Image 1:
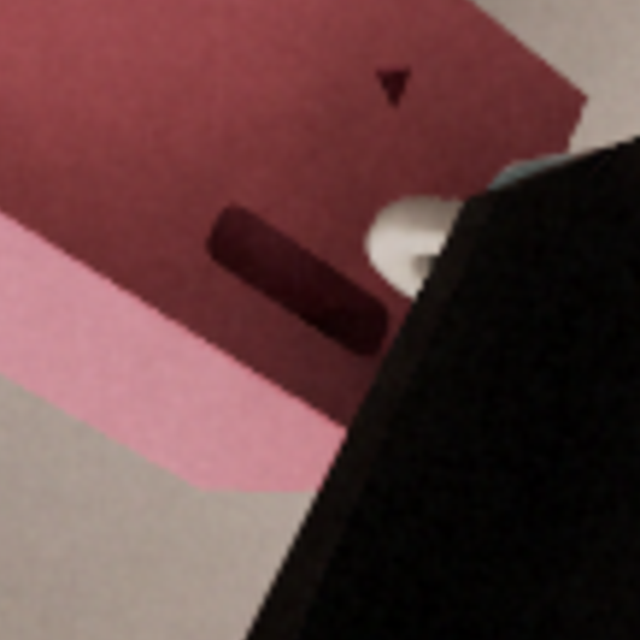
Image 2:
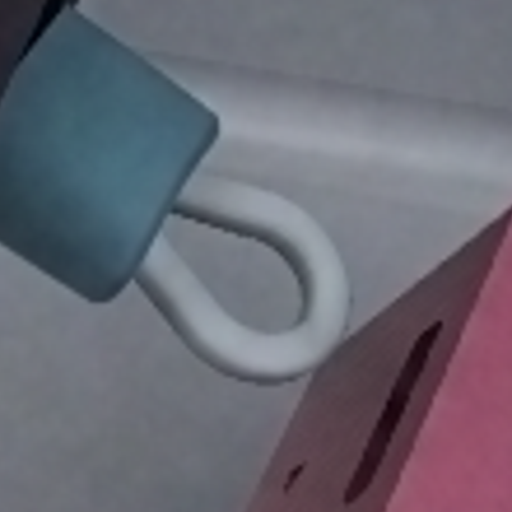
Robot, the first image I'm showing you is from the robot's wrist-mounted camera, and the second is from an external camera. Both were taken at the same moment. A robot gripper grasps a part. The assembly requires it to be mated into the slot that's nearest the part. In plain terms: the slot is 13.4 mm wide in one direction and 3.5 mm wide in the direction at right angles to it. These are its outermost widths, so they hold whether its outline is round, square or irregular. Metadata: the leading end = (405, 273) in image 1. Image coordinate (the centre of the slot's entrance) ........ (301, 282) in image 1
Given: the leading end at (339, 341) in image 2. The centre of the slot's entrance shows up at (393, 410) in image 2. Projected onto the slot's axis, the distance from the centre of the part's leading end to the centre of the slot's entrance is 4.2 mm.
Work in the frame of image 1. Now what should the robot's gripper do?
Shift the part 4.0 mm toward the camera. Then slide it straight in.
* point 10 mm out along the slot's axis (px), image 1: (417, 273)
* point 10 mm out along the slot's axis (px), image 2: (252, 315)
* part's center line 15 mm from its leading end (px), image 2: (133, 199)
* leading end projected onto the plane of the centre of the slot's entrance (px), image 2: (394, 379)
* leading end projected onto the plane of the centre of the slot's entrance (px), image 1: (359, 277)

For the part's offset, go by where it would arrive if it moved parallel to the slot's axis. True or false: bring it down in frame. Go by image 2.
True

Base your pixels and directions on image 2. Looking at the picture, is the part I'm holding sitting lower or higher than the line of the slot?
higher
